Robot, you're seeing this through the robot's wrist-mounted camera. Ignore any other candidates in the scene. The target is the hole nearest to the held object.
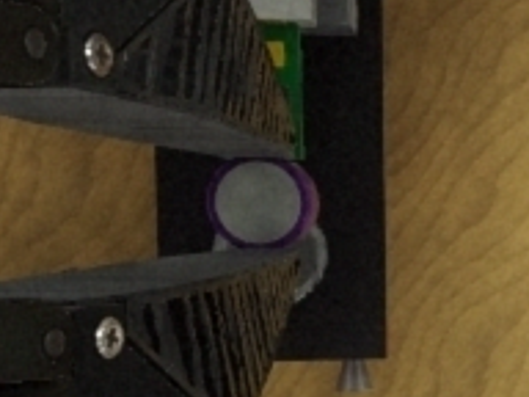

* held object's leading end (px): (269, 203)
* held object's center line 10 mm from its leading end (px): (258, 202)
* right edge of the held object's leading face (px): (319, 203)
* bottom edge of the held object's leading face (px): (271, 251)
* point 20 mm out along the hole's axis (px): (253, 257)

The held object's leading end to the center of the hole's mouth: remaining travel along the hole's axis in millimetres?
Unclear from nearly end-on: about 22 to 48 mm. A look from the side would settle it.
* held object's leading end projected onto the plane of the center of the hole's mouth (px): (292, 205)

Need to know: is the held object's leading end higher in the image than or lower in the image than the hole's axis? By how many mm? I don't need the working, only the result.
higher, 10.6 mm

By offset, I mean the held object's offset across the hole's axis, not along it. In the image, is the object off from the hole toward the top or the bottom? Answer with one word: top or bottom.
top

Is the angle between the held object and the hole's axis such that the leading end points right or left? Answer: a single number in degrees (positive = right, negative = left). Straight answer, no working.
2
